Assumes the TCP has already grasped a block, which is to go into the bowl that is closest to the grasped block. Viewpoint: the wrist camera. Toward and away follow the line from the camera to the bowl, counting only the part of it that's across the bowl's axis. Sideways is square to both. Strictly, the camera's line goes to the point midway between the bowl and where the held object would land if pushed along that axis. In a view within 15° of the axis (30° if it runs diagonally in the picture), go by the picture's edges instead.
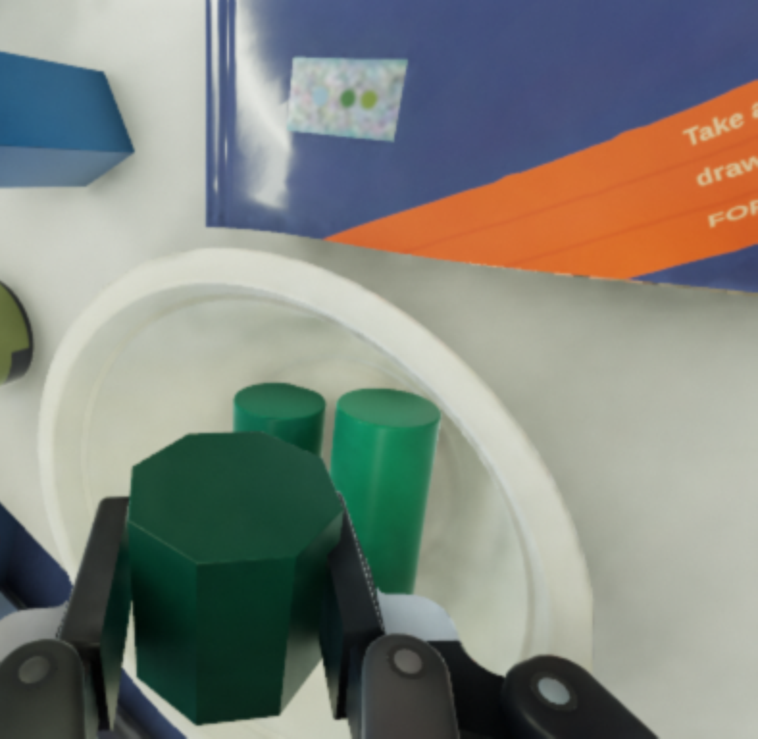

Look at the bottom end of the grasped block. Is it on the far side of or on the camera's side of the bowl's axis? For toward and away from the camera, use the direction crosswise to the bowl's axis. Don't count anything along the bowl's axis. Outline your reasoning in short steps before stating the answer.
Leading end at (284, 518), bowl at (242, 560)
Gap along the axis ≈ 4.9 mm
Pushed straight in, it lands at (294, 508)
Its miss has a component of 73.3 px towards the camera
Scale that way ≈ 2.98 px/mm
Offset = 73.3 / 2.98 = 24.6 mm
Final answer: Camera's side

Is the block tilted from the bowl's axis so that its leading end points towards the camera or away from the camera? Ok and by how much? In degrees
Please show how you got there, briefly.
If it were straight, the block would be seen about 43° from end-on
It's seen about 49° from end-on
Its rear end leans 49 - 43 = 6° away from the camera, so its leading end points towards the camera
Final answer: 6° towards

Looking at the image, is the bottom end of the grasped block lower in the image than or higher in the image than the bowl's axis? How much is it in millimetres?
0.3 mm higher

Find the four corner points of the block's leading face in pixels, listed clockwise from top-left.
(255, 427), (329, 459), (311, 603), (247, 565)

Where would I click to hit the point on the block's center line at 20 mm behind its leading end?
(227, 569)

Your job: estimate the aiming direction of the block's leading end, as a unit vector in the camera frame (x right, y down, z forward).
[0.59, -0.32, 0.74]

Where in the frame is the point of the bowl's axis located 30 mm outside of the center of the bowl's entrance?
(164, 635)

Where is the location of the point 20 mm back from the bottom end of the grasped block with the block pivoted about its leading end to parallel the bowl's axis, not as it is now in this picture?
(234, 566)
